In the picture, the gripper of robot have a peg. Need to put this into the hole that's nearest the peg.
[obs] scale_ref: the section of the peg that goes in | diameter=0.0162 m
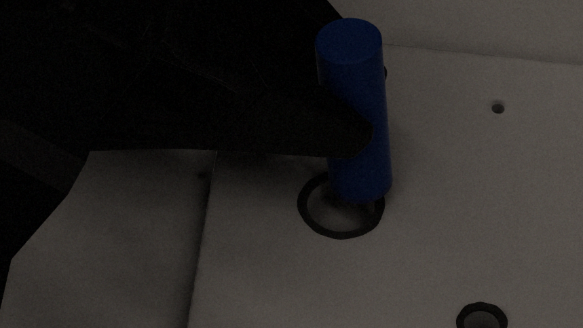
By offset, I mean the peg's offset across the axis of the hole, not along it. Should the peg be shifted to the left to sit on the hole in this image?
Yes
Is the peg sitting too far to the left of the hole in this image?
No
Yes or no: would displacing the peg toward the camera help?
Yes
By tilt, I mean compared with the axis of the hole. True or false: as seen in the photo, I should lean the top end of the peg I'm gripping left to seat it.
False
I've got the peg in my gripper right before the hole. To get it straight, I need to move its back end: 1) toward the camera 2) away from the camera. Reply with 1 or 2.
1
